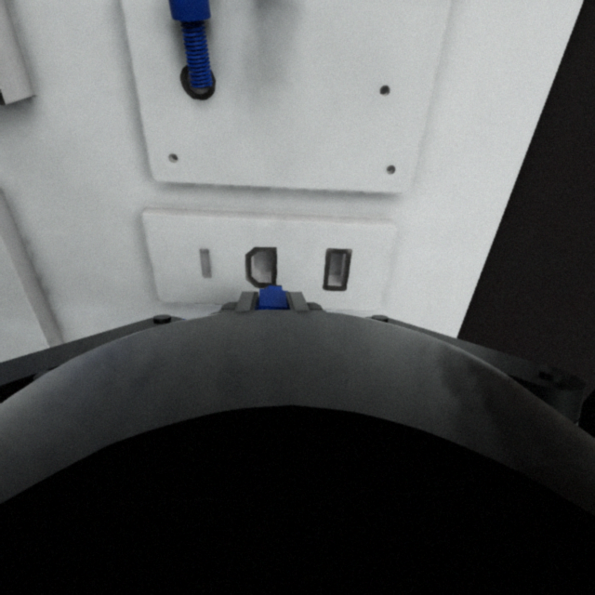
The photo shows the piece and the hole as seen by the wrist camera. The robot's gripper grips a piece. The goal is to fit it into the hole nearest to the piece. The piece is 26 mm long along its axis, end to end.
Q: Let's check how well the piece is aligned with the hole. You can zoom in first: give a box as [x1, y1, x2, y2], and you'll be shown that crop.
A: [240, 220, 350, 330]
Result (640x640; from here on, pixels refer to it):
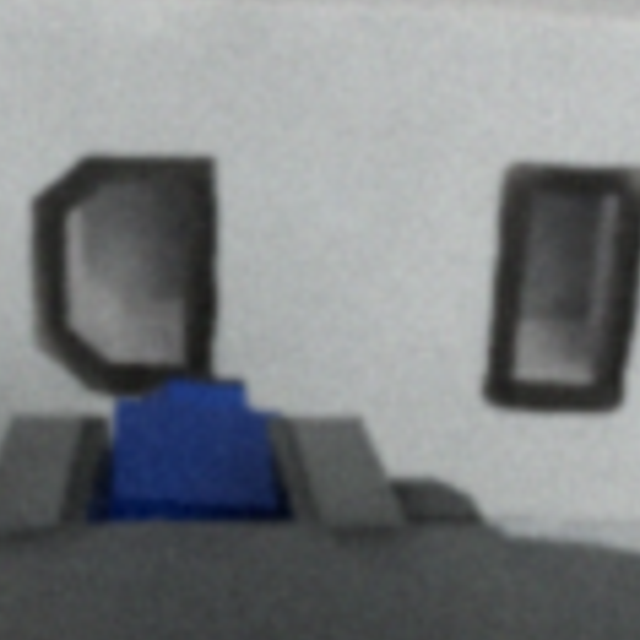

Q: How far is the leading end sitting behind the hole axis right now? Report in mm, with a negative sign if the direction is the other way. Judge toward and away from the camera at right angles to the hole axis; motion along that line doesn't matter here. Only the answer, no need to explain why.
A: 3.6

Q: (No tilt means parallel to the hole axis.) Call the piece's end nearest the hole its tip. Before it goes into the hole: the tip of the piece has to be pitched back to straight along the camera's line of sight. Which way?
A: Toward the lens

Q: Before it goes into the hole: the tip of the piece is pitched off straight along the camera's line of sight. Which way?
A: Away from the lens

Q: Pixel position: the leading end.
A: [184, 471]

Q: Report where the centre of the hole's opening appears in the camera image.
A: [125, 277]

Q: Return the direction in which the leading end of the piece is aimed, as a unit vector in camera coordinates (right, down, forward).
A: [-0.06, -0.43, 0.90]

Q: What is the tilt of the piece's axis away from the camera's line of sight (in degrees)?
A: 26°

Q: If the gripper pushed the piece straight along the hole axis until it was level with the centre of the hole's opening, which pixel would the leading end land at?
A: [201, 324]

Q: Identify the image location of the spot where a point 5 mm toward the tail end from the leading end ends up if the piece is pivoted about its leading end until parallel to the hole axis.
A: [180, 510]
